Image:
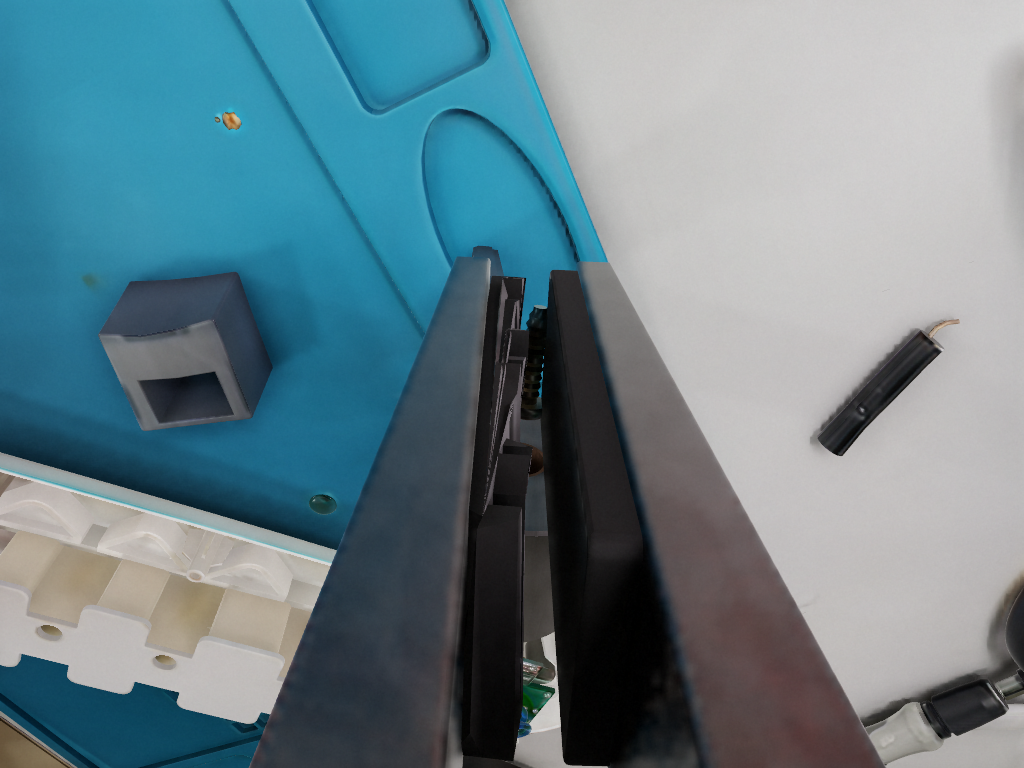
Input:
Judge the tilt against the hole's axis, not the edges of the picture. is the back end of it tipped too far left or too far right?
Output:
left
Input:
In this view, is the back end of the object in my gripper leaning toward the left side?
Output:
Yes
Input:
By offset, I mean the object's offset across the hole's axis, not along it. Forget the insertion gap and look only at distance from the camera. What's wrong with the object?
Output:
Too close to the camera.
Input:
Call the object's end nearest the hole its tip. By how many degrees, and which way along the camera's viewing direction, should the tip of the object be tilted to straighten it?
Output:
11° away from the camera
